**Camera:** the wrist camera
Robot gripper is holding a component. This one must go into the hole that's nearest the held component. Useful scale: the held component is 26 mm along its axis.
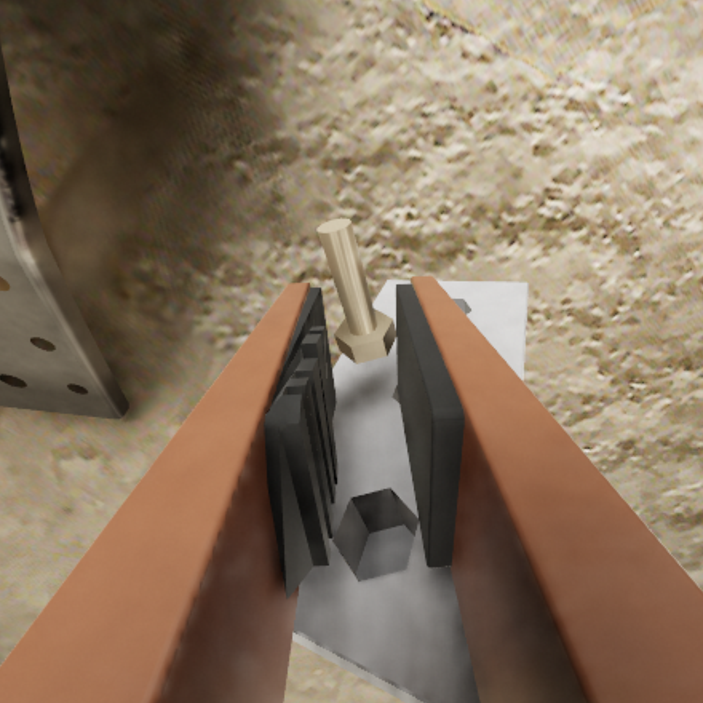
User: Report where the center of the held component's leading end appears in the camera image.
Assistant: [368, 343]
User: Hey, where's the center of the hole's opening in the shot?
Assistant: [423, 389]
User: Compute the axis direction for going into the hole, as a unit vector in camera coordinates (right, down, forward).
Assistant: [0.21, 0.79, 0.57]
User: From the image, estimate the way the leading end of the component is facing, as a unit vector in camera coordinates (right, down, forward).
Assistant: [0.21, 0.80, 0.56]
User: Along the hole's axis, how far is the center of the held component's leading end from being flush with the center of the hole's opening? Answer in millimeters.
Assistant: 15.9 mm
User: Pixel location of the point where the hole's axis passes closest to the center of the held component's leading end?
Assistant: [412, 337]
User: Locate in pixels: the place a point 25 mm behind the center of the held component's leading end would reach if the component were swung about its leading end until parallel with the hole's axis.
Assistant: [334, 232]
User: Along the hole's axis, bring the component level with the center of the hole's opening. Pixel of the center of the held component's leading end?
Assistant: [383, 393]
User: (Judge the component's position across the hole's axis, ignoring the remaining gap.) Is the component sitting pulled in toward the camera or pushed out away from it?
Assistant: Pushed out away from the camera, 1.7 mm.
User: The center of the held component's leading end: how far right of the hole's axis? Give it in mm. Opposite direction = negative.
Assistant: -9.2
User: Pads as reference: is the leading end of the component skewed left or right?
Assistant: right
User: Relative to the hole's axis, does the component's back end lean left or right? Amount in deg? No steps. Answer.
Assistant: 0°
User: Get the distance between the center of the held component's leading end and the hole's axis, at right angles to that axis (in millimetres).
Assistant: 9.3 mm
